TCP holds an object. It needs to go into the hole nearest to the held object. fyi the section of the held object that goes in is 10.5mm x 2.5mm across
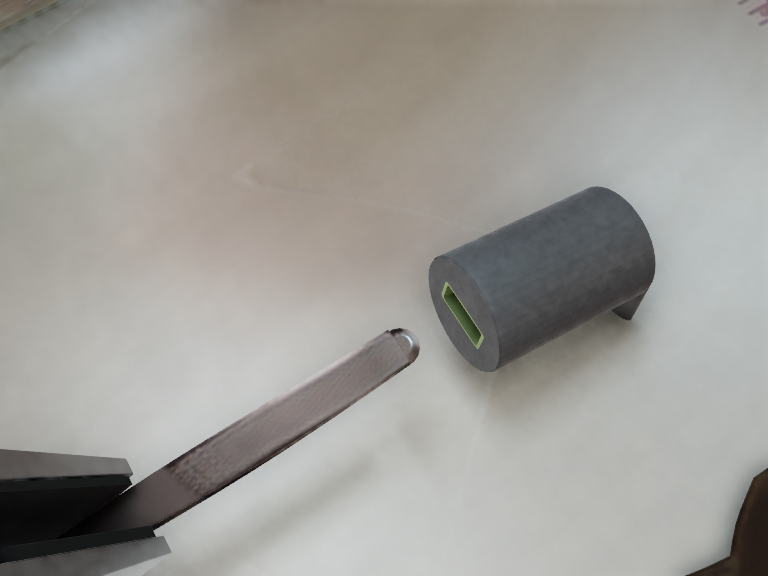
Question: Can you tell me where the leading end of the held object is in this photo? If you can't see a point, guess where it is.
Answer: [416, 336]
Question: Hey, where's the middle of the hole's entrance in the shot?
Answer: [461, 315]
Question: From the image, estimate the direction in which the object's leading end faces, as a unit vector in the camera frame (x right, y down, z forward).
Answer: [0.83, -0.54, 0.13]
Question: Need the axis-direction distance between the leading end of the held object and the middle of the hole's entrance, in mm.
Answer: 12.7
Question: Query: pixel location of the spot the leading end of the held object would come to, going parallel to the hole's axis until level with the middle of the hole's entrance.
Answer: [462, 313]
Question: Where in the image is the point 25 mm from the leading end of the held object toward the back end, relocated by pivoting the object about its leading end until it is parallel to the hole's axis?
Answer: [319, 383]
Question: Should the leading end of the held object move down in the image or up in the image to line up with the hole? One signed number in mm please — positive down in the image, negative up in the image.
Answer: 0.3
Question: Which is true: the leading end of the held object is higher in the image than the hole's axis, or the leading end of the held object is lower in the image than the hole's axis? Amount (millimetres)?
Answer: 0.3 mm higher
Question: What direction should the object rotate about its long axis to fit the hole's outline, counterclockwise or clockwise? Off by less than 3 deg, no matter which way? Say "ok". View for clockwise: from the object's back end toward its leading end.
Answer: ok
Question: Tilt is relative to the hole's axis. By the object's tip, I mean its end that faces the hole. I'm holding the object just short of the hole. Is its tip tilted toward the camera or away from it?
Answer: Toward the camera.
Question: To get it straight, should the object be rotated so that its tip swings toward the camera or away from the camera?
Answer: Away from the camera
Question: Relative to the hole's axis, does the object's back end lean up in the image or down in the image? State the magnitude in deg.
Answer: 7 deg down
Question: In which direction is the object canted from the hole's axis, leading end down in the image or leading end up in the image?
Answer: Up
